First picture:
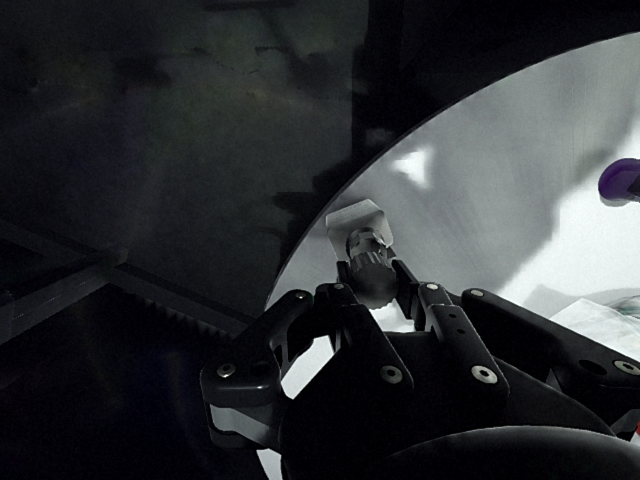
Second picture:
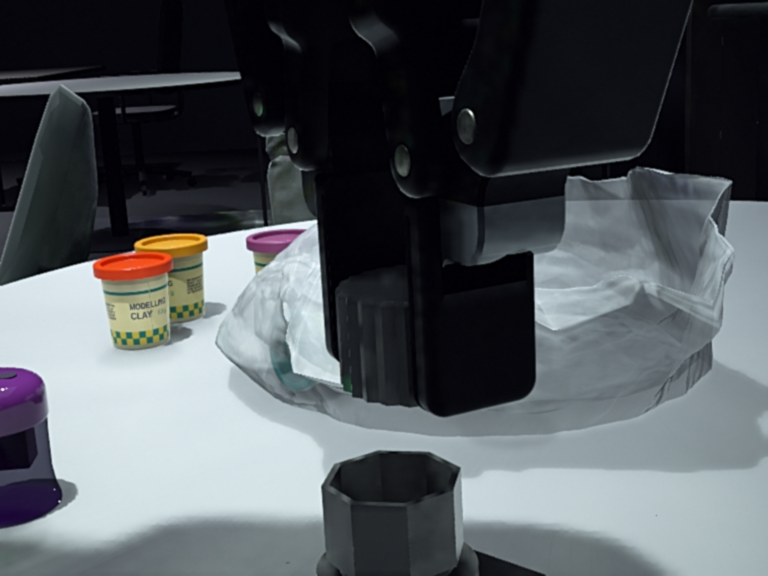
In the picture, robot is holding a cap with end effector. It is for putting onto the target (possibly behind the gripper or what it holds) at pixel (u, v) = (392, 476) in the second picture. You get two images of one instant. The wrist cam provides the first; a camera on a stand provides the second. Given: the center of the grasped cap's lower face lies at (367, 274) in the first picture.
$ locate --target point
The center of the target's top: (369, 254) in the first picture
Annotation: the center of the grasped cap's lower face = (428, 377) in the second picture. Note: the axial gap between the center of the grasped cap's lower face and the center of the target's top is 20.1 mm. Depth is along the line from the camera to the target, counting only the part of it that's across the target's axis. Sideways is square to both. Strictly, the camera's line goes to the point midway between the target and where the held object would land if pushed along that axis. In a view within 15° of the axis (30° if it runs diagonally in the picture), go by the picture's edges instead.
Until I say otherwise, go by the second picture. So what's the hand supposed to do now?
Shift the cap 7.8 mm left and 1.1 mm away from the camera. Then push it straight on.
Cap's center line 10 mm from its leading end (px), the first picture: (370, 281)
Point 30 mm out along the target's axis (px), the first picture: (377, 271)
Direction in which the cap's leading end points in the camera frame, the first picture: [-0.01, -0.30, 0.95]
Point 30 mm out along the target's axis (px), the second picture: (384, 327)
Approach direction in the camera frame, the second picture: [0.05, 0.97, 0.24]
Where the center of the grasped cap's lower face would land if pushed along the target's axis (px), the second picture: (432, 476)
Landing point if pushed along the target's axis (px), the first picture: (362, 262)
